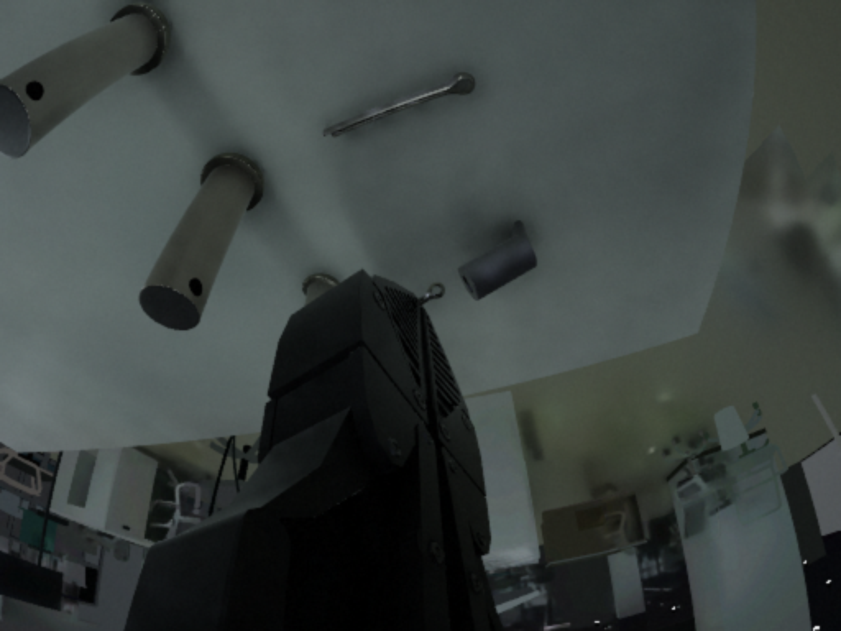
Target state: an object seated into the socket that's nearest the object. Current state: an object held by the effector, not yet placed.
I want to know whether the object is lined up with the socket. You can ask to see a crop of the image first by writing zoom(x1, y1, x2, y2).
zoom(360, 210, 530, 380)
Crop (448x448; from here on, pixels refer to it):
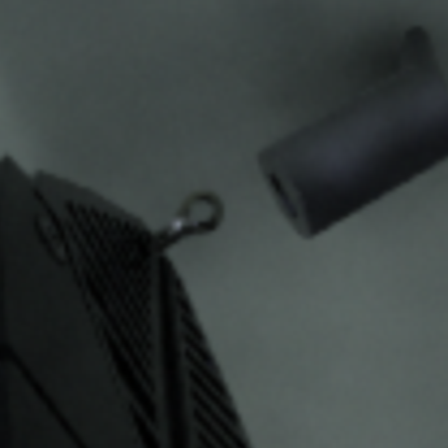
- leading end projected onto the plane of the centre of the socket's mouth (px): [269, 170]
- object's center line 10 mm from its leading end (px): [164, 237]
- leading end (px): [220, 198]
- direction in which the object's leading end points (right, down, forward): [0.82, -0.57, 0.04]

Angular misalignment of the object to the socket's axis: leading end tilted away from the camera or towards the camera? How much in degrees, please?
1.5 degrees towards
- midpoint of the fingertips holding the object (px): [82, 299]

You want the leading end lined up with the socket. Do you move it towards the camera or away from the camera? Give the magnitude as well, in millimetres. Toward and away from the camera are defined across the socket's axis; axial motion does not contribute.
Can't tell exactly from this view: somewhere between 3.0 mm towards and 10.0 mm away. A closer look or another angle would help.
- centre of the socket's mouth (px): [283, 195]

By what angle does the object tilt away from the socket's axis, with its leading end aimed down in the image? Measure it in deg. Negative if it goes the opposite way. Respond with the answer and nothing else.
-5.2
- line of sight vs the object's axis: 82.5 degrees

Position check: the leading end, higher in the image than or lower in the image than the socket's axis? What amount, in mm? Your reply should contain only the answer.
4.1 mm higher
